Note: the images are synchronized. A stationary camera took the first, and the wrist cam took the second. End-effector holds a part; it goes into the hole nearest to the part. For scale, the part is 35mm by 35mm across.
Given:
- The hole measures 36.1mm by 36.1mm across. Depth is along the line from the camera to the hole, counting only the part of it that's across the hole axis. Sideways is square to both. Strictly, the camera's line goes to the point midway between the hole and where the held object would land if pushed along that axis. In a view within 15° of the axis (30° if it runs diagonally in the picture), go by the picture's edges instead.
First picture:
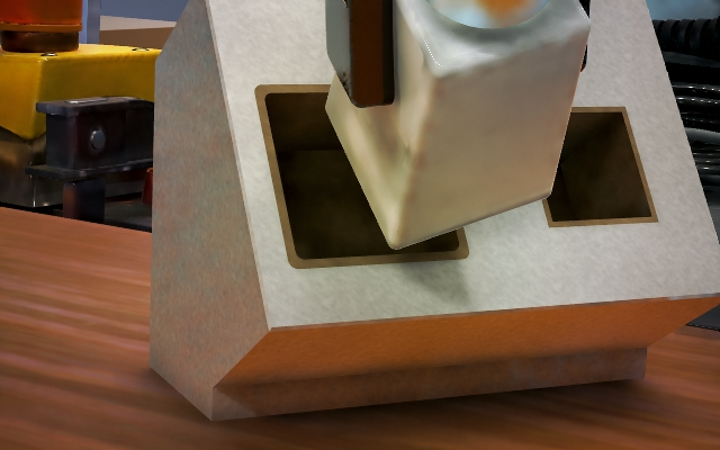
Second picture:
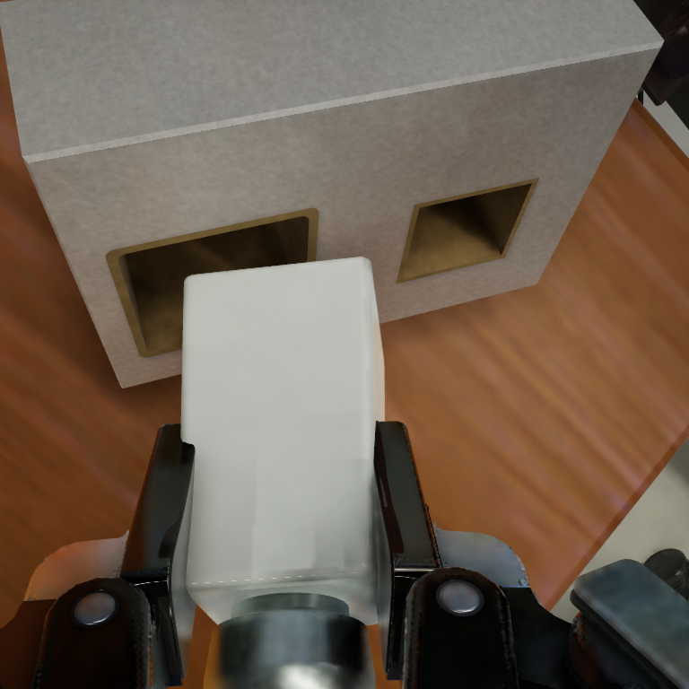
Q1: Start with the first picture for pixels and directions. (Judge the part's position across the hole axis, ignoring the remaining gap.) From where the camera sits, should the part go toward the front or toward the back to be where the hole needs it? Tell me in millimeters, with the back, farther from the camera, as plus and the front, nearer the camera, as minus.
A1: -9 mm
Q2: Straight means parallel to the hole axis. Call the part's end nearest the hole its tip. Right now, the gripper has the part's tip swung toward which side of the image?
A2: Right
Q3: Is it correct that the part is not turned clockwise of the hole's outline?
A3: Yes
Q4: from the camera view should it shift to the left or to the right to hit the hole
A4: to the left
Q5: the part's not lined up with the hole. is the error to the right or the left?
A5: to the right
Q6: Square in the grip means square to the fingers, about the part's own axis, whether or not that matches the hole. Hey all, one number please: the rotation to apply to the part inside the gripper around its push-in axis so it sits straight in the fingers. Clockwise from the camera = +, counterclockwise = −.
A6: 9.2°
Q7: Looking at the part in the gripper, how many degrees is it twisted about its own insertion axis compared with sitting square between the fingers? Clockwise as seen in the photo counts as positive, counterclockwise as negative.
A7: -9.2°
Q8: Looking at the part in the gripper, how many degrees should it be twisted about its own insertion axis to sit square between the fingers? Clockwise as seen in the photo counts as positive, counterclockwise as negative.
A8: 9.2°
